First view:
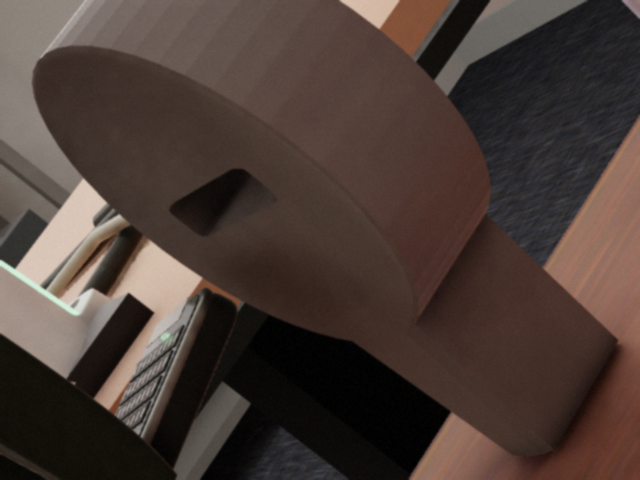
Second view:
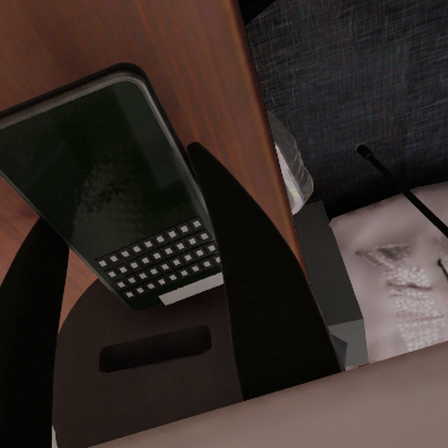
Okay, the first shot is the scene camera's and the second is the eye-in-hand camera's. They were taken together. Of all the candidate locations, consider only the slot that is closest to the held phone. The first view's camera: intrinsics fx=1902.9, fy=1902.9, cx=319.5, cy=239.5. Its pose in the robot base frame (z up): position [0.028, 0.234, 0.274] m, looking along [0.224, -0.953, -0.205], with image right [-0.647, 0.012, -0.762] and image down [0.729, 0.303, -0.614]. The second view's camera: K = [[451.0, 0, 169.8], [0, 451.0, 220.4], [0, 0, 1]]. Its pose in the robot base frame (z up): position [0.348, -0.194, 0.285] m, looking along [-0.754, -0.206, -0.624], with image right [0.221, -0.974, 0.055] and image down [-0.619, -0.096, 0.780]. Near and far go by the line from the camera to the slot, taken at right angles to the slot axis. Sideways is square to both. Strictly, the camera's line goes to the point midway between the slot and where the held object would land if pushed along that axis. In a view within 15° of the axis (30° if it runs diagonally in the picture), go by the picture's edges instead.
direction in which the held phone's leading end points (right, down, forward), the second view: [0.46, 0.67, 0.58]
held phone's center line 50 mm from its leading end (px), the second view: (131, 212)
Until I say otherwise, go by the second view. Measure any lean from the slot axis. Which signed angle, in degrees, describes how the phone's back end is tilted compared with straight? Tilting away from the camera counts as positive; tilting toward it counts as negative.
+11°
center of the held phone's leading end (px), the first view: (196, 312)
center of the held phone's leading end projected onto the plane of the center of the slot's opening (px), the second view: (202, 305)
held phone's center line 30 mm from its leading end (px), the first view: (155, 412)
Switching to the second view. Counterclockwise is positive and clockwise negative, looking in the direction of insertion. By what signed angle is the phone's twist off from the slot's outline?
+6°
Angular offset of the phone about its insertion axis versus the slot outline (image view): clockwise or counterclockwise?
counterclockwise
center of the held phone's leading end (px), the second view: (188, 288)
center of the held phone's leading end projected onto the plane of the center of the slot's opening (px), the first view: (233, 259)
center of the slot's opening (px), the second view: (153, 349)
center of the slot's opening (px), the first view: (220, 203)
